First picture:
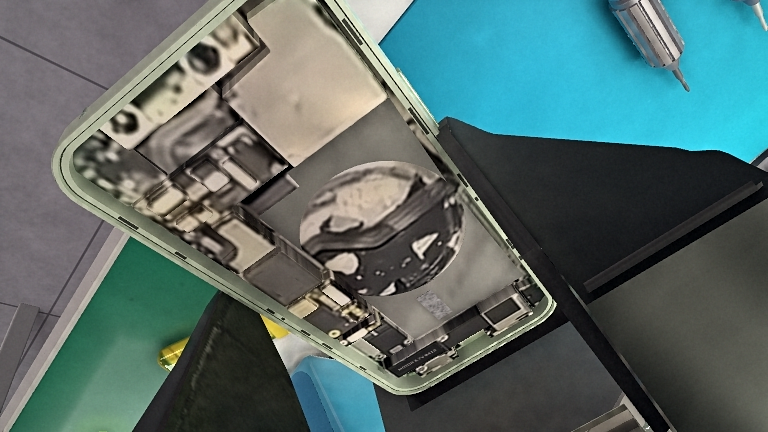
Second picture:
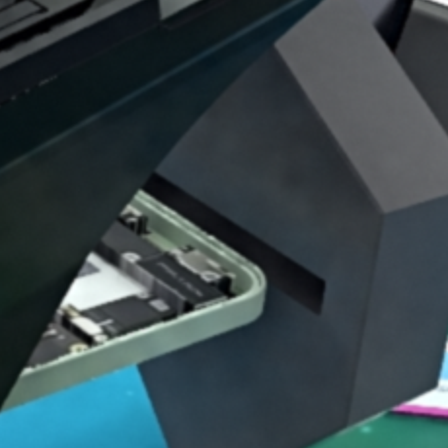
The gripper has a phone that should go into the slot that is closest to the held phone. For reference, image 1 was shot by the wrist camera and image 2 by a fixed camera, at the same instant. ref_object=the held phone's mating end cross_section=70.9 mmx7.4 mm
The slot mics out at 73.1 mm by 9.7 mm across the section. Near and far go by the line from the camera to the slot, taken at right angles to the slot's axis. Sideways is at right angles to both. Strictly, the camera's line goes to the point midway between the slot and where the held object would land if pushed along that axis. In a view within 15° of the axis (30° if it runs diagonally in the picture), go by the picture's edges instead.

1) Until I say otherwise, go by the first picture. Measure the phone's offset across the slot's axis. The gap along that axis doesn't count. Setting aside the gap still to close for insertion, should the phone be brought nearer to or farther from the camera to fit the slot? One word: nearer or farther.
farther
